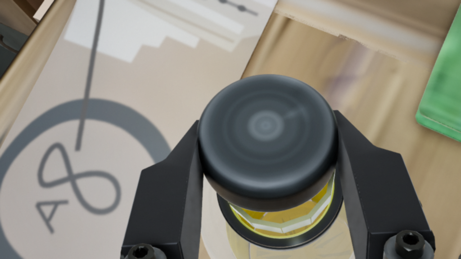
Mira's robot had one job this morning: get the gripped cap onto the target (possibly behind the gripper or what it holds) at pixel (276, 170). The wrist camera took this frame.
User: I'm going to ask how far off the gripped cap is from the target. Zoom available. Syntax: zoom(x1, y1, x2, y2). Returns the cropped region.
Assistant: zoom(170, 30, 390, 250)
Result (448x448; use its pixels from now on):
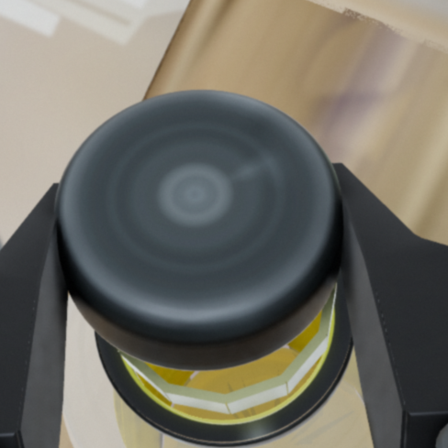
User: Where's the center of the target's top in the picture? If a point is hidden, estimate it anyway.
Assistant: [217, 285]
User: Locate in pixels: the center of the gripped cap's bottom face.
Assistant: [199, 242]
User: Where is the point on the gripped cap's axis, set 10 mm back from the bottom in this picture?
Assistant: [196, 207]
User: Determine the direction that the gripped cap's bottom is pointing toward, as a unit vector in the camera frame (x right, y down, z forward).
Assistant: [0.11, 0.52, 0.85]
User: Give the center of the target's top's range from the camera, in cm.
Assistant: 16.2 cm
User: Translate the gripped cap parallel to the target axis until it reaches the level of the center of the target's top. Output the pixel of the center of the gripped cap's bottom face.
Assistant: [202, 253]
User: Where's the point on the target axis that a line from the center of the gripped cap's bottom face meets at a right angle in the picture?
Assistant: [214, 275]
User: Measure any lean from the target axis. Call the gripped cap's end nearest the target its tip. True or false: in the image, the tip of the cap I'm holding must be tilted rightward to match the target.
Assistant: True
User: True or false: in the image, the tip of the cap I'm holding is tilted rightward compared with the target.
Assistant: False
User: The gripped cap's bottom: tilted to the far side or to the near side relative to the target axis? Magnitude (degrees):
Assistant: 10.6 degrees to the near side
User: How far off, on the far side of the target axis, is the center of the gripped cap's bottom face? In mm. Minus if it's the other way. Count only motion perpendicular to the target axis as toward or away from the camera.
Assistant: 5
